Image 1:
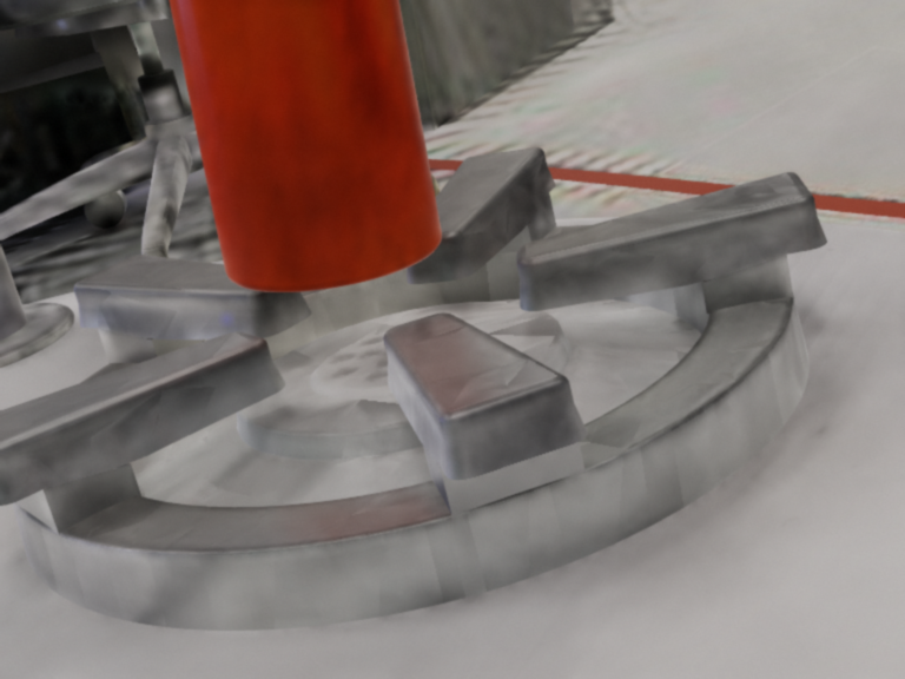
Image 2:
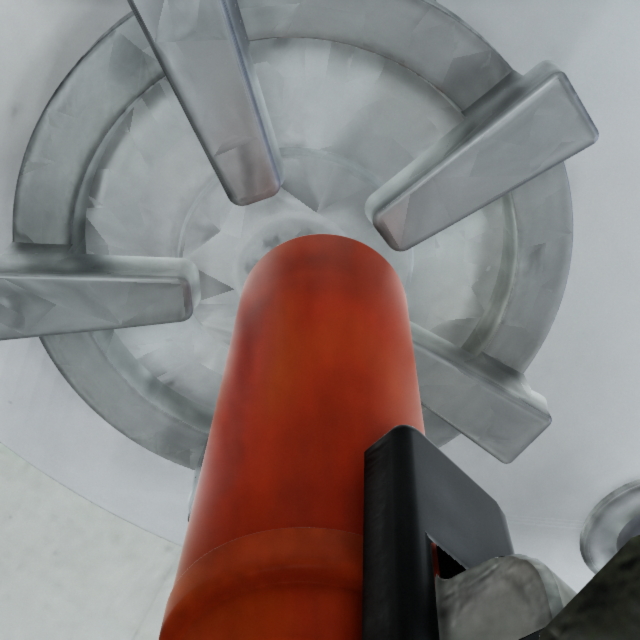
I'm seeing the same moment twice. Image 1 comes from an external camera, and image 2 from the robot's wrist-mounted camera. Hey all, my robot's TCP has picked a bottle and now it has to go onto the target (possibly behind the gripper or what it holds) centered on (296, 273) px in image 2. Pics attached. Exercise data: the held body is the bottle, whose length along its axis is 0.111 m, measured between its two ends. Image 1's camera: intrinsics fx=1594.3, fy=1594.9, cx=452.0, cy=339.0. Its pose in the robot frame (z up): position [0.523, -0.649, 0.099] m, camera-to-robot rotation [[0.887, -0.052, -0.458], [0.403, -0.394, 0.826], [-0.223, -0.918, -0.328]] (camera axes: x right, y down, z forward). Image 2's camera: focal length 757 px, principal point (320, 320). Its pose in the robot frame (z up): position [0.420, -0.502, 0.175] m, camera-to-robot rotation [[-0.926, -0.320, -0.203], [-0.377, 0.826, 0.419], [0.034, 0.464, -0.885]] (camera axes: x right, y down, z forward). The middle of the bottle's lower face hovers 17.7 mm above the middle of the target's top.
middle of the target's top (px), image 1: (395, 352)
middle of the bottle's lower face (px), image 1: (335, 259)
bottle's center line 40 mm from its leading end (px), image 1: (291, 14)
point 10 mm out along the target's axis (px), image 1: (380, 296)
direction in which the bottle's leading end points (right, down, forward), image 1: [0.15, 0.94, 0.32]
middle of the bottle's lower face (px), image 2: (323, 308)
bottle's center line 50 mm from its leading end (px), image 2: (311, 456)
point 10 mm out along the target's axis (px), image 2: (296, 291)
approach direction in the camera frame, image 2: [-0.03, -0.46, 0.89]
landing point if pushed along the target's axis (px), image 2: (320, 275)
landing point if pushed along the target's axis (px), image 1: (361, 357)
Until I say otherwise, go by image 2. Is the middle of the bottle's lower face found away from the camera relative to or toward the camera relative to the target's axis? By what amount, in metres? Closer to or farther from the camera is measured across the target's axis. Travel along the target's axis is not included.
away, 0.0007 m
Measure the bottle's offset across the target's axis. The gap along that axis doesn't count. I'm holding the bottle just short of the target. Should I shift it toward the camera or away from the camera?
I should shift it toward the camera.
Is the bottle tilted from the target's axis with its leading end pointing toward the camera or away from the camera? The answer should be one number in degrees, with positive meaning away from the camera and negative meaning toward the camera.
-1
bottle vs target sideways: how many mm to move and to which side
5.8 mm, left
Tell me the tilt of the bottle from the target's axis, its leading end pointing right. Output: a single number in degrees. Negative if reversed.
+4
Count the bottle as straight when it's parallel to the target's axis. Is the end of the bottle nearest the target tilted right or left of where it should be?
right
